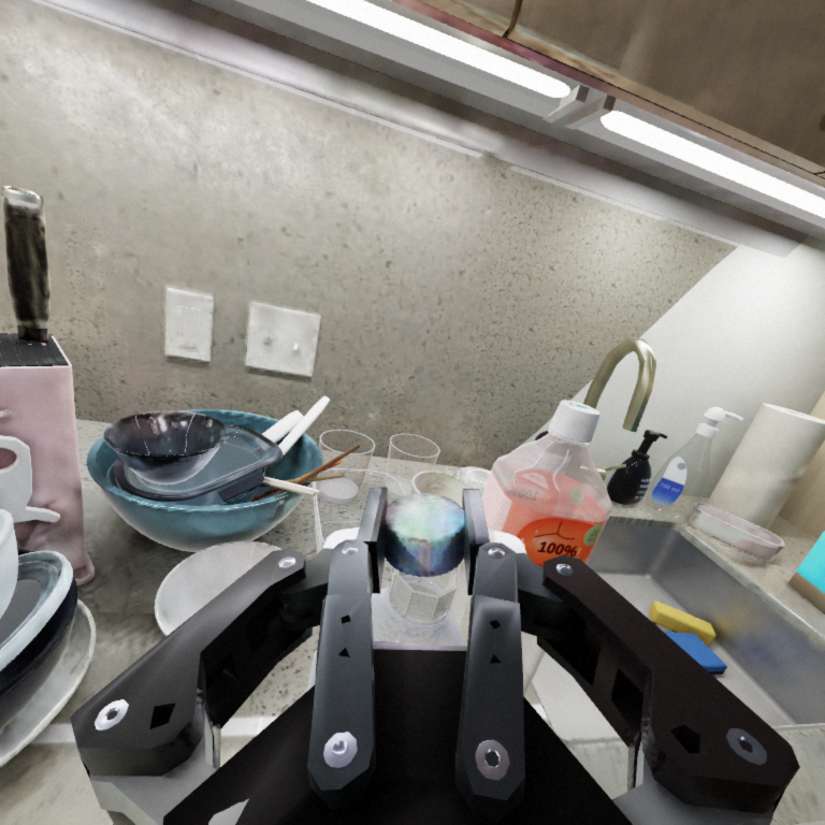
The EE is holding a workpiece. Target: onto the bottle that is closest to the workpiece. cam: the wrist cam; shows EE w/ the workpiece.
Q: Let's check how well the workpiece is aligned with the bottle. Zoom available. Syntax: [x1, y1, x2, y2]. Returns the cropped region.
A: [330, 490, 490, 650]
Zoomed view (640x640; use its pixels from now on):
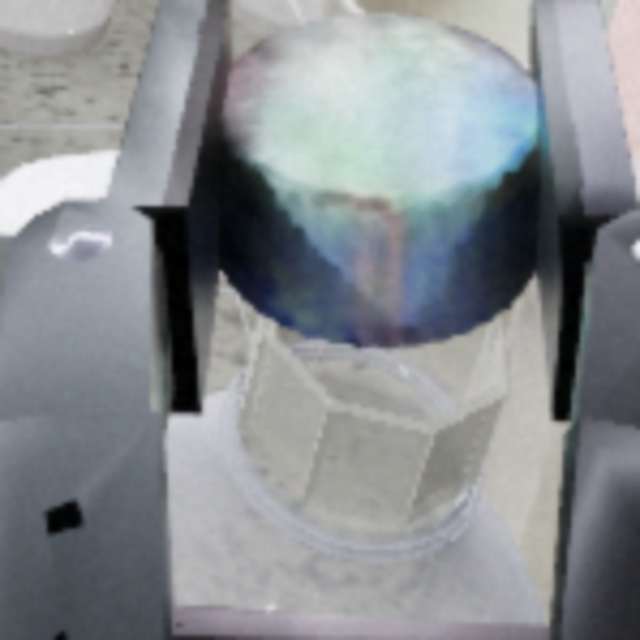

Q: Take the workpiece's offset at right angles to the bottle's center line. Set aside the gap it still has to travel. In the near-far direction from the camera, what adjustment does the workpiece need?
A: Move it farther from the camera.

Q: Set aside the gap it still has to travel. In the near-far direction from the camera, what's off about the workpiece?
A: It's too near the camera.

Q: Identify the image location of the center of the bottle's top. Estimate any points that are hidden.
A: (386,328)

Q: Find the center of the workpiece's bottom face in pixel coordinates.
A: (376,231)

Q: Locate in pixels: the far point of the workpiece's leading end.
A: (405,135)

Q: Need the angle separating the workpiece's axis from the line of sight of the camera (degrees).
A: 52°

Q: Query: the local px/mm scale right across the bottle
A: 9.4

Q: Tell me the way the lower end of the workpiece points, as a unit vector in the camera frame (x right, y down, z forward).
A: [-0.01, 0.95, 0.32]

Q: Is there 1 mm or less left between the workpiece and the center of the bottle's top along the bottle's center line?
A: No

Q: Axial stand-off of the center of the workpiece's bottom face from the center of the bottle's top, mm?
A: 15 mm

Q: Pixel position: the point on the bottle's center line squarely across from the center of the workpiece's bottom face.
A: (421,213)

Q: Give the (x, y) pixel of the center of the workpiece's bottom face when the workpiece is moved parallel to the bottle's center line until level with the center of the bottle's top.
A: (342,349)
